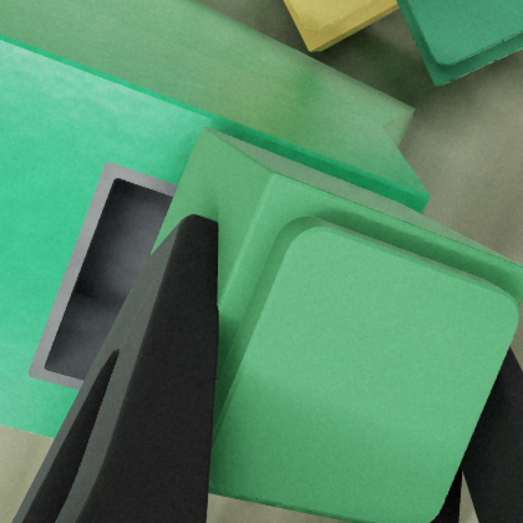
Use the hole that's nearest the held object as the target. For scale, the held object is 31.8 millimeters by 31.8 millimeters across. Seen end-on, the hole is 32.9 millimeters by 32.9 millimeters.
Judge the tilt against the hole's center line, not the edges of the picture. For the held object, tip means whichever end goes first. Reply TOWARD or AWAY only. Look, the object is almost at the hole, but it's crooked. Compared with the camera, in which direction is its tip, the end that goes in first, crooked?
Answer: AWAY
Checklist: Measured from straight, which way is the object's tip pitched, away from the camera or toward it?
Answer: The tip is pitched 9° away from the camera.
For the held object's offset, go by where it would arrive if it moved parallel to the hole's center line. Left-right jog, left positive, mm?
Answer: 11.3 mm
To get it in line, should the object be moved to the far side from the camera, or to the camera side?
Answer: To the far side from the camera, 9.2 mm.
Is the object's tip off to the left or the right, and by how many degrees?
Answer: The left, 11°
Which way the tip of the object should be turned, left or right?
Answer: It should be turned to the right.
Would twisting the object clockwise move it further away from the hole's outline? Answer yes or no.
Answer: Yes
